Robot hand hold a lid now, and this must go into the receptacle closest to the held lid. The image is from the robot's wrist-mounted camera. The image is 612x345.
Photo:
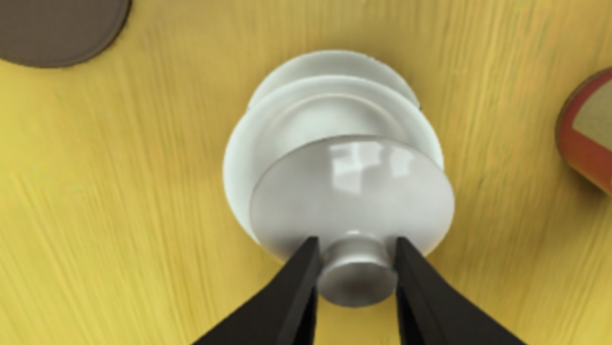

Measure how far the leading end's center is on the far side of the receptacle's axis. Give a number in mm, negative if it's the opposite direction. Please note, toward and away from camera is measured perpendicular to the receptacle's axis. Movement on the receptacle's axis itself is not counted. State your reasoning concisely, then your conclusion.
Leading end at [353, 216], receptacle at [334, 184]
Gap along the axis ≈ 14.5 mm
Pushed straight in, it lands at [351, 196]
Its miss has a component of 12.5 px away from the camera
Scale that way ≈ 2.14 px/mm
Offset = 12.5 / 2.14 = 5.8 mm
So: 5.8
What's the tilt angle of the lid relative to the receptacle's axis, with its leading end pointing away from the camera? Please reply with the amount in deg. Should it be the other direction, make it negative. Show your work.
Leading end at [353, 216]
20 mm back along its center line: [356, 262]
If it were straight, that would be at [356, 253]
The difference has a component of 10.1 px away from the camera
At about 2.44 px/mm, that's 10.1 / 2.44 = 4.1 mm
Its tail end leans asin(4.1 / 20) = 12° that way, so its leading end points toward the camera
So: -12
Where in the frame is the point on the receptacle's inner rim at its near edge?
[328, 82]
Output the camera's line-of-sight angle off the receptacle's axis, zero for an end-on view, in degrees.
30°
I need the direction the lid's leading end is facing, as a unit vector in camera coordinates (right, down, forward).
[-0.06, -0.59, 0.80]
